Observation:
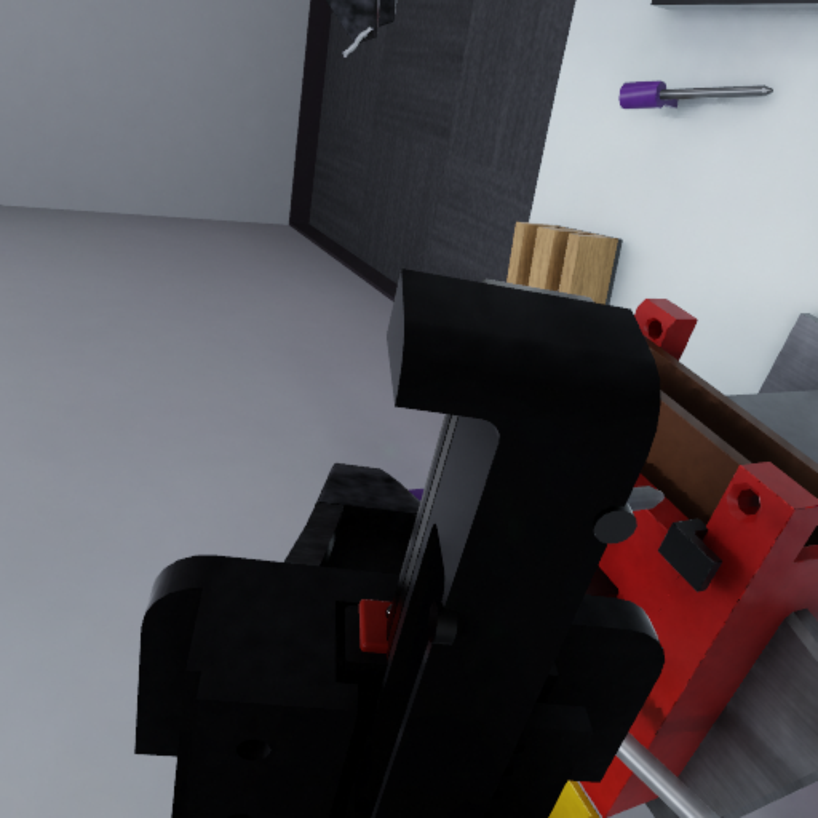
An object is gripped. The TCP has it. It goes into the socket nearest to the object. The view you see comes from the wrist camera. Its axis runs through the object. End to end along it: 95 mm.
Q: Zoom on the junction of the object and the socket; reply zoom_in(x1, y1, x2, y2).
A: zoom_in(570, 380, 770, 580)
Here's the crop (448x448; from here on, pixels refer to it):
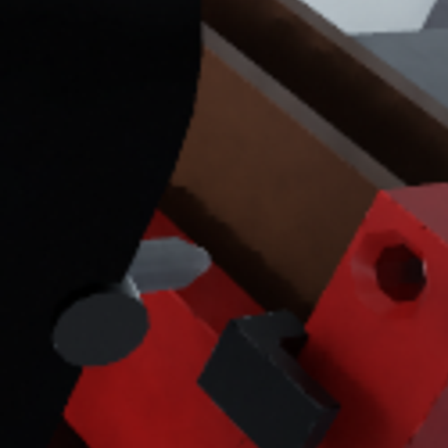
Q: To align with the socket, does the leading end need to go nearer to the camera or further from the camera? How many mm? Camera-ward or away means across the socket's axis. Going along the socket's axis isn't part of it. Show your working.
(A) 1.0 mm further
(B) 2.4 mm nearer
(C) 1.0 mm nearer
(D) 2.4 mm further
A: Leading end at (204, 259), socket at (389, 275)
Gap along the axis ≈ 33.8 mm
Pushed straight in, it lands at (395, 232)
Its miss has a component of 15.8 px nearer to the camera
Scale that way ≈ 6.53 px/mm
Offset = 15.8 / 6.53 = 2.4 mm
Answer: D
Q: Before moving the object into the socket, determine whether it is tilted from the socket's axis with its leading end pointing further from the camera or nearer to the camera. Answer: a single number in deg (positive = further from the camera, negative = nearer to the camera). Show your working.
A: If it were straight, the object would be seen about 45° from end-on
It's seen about 45° from end-on
Its tail end leans 45 - 45 = 0°
Answer: 0
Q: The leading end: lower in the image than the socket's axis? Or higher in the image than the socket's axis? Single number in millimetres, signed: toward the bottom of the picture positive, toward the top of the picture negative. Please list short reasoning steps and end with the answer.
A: Leading end at (204, 259), socket at (389, 275)
Gap along the axis ≈ 33.8 mm
Pushed straight in, it lands at (395, 232)
Its miss has a component of 41.5 px toward the top of the picture
Scale that way ≈ 7.9 px/mm
Offset = 41.5 / 7.9 = 5.3 mm
Answer: -5.3
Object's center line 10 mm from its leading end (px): (141, 267)
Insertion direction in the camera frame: [0.88, -0.05, 0.47]
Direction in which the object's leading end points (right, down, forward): [0.89, -0.04, 0.45]
